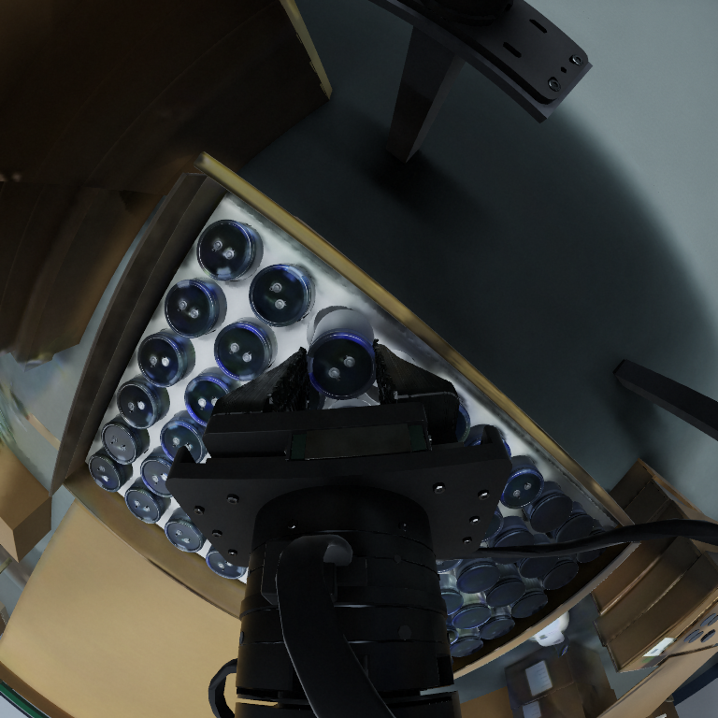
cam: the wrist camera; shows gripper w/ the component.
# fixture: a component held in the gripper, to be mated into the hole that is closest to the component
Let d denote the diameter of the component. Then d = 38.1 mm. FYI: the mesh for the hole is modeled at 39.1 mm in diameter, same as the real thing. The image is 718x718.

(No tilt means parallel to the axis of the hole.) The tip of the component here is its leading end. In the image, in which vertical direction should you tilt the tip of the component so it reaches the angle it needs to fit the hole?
Down
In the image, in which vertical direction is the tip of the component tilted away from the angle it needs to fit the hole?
Up
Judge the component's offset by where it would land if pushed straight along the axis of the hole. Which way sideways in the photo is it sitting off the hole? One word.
right
